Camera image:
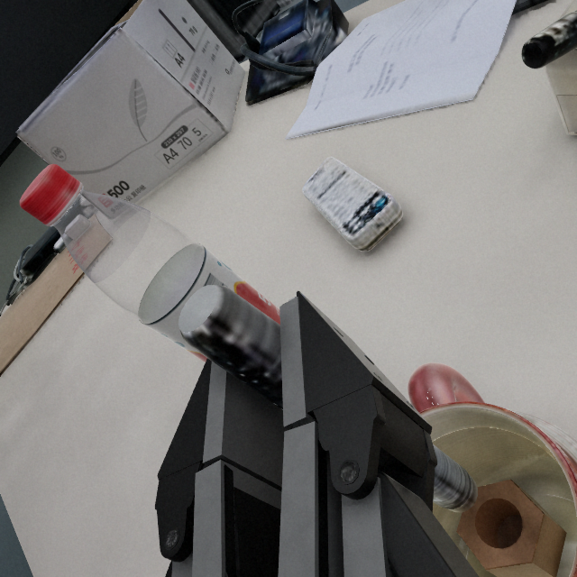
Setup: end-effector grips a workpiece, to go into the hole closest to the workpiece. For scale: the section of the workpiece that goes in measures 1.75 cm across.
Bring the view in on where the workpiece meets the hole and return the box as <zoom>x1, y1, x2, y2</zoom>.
<zoom>410, 440, 540, 570</zoom>
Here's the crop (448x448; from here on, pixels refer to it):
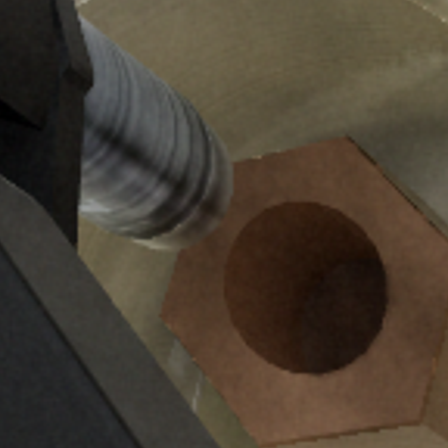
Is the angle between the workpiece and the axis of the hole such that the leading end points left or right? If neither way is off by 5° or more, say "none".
none
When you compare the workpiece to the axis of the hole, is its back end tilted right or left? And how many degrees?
right, 1°
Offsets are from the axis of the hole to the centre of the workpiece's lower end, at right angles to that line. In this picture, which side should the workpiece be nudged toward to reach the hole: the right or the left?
It should be nudged toward the right.
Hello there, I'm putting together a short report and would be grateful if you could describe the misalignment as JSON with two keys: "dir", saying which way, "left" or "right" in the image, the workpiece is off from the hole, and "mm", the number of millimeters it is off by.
{"dir": "left", "mm": 4}
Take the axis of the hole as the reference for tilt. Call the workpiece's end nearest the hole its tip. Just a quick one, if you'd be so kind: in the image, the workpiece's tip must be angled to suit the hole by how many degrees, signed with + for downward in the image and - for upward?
+2°
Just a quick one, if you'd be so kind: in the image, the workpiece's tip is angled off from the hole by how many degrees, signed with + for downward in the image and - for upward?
-2°
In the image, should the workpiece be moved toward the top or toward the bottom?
Bottom
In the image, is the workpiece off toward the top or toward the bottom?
Top
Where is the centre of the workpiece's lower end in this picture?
(173, 183)
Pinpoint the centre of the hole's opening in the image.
(303, 285)
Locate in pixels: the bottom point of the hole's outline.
(328, 373)
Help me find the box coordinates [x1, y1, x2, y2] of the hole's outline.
[224, 201, 387, 374]
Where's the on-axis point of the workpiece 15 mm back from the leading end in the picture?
(115, 142)
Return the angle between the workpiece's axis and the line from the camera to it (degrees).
28°
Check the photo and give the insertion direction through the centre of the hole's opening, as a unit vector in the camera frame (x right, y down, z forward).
[0.64, 0.55, 0.54]
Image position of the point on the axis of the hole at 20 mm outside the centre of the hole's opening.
(230, 233)
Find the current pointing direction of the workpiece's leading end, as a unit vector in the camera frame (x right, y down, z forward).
[0.62, 0.53, 0.57]
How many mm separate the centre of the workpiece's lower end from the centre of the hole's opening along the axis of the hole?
23 mm
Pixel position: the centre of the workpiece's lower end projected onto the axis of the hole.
(219, 225)
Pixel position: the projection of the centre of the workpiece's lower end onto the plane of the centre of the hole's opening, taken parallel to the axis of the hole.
(257, 244)
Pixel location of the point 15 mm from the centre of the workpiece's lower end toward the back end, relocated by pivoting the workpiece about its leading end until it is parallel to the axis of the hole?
(112, 138)
